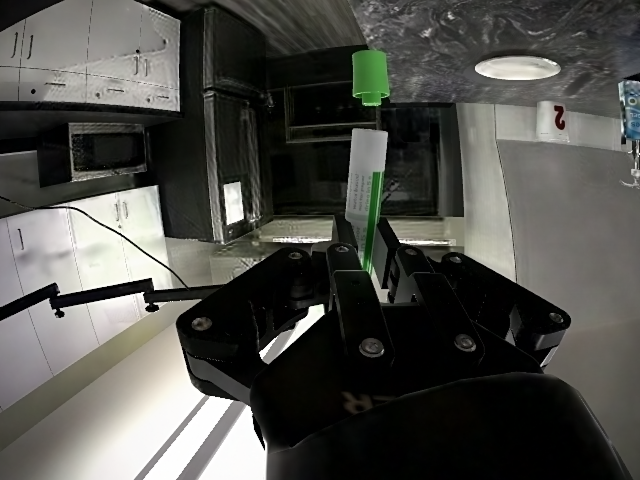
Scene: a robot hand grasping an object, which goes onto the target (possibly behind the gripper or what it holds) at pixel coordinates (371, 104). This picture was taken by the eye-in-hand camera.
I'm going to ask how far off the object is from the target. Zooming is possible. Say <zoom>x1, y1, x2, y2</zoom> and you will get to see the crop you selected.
<zoom>290, 60, 430, 200</zoom>
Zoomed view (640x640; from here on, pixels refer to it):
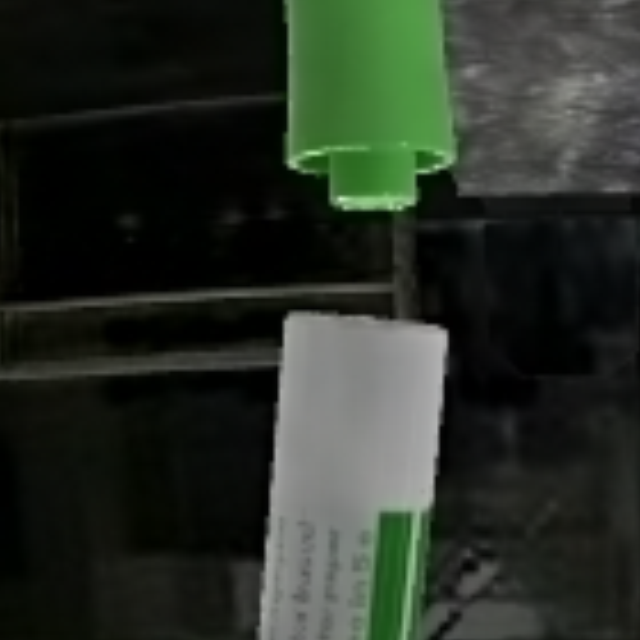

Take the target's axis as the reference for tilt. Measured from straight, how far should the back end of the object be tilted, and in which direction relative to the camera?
6°, toward the camera

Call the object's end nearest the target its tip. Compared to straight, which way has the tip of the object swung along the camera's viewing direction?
Toward the camera

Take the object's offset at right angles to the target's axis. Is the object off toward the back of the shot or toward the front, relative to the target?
Toward the front

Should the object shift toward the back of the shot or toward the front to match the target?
Toward the back

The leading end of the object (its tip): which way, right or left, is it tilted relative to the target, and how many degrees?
Right, 7°

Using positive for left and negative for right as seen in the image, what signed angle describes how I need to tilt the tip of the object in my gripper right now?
7°

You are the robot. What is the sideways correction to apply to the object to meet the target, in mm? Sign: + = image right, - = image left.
+1 mm

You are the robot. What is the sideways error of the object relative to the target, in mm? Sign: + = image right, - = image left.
-1 mm

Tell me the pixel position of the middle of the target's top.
(373, 204)

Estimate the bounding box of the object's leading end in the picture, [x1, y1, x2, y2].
[285, 311, 447, 327]

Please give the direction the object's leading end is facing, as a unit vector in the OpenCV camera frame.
[0.06, -0.93, -0.36]

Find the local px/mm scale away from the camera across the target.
1.4

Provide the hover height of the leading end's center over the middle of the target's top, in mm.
14

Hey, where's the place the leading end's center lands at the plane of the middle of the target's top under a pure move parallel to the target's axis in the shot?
(361, 190)

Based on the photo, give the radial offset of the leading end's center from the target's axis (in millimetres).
10
